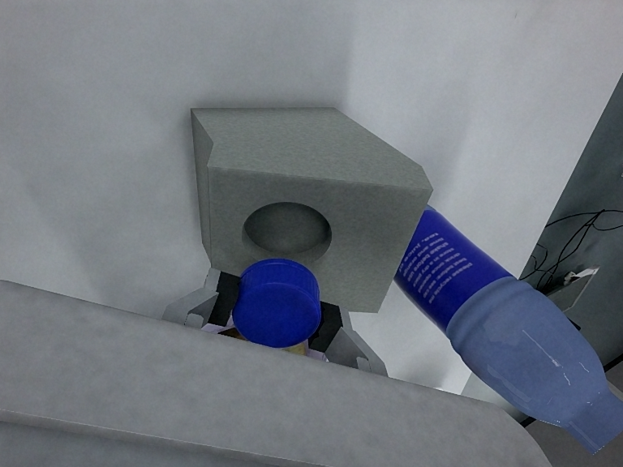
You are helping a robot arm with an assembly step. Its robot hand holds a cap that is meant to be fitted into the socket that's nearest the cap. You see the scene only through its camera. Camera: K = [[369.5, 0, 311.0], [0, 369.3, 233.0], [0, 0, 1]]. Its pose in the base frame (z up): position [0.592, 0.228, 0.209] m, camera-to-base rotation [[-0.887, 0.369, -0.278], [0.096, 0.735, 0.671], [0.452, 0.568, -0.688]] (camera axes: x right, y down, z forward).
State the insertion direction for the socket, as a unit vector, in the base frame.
[-0.41, 0.00, -0.91]
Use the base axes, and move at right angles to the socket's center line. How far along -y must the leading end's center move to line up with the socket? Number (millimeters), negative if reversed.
+16.1
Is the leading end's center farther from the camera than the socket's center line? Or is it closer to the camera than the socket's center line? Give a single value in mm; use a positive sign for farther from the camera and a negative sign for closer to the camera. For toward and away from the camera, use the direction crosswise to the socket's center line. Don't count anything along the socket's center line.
+16.9
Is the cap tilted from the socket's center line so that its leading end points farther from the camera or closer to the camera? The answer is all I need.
farther
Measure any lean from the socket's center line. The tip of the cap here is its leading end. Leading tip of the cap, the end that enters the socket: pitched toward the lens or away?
Away
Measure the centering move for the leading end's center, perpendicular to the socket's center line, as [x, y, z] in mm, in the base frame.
[-6.2, -16.1, 2.8]
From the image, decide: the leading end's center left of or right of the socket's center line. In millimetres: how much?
left, 4.1 mm
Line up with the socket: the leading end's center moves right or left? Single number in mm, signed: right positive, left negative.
+4.1
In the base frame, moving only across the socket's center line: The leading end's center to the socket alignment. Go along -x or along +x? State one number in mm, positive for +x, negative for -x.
-6.2
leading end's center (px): (277, 292)
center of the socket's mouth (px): (286, 237)
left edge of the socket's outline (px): (241, 237)
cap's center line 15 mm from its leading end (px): (276, 313)
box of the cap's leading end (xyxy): [235, 257, 318, 323]
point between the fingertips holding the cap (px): (275, 297)
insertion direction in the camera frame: [-0.05, -0.67, 0.74]
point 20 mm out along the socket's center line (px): (286, 267)
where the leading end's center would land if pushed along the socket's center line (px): (278, 261)
